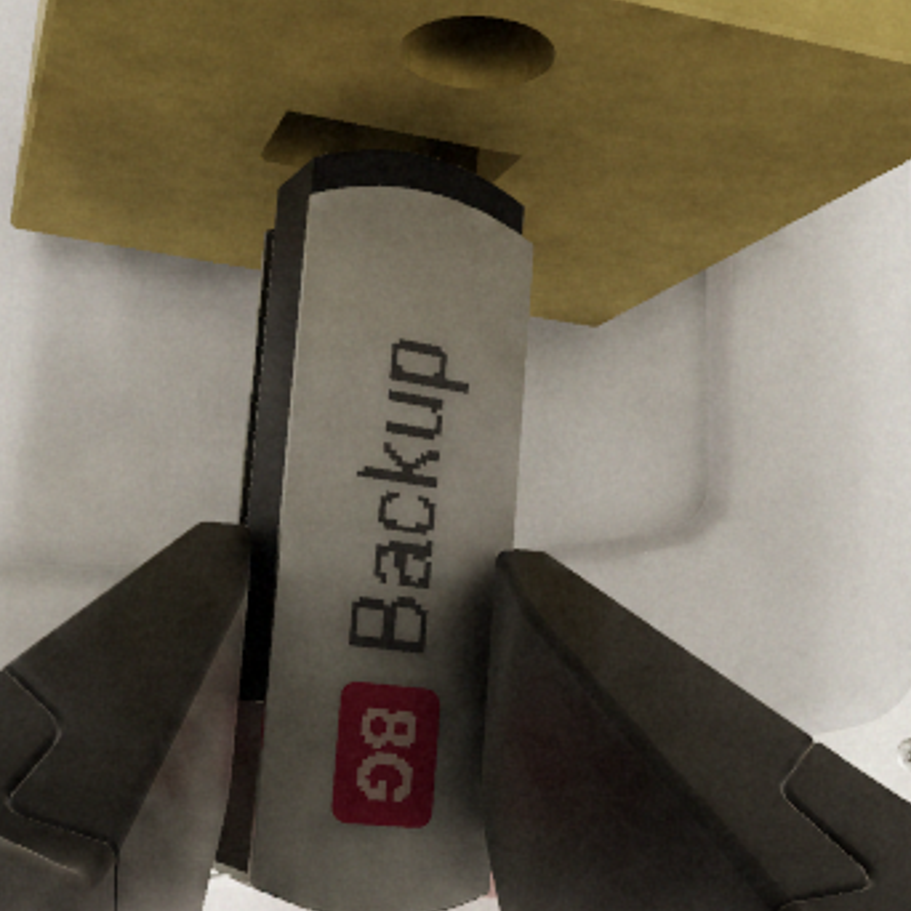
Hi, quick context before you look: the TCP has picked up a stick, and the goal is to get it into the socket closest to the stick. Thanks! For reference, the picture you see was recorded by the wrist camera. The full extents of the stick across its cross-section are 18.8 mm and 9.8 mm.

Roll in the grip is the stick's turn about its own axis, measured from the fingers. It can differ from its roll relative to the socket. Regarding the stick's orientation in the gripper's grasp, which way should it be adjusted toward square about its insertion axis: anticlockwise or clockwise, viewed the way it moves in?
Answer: Anticlockwise
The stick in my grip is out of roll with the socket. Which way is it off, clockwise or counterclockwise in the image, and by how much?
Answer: Clockwise, by 8°.
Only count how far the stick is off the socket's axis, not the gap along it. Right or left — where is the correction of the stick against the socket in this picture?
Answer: Left
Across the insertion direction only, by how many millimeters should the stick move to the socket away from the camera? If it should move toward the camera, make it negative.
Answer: +5.5 mm
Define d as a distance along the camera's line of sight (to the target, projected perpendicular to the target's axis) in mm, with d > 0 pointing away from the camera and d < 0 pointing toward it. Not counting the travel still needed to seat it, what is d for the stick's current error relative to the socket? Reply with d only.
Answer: -5.5
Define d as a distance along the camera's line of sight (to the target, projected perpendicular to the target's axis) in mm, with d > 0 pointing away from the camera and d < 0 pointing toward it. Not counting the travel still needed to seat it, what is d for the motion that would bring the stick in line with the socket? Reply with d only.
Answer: 5.5
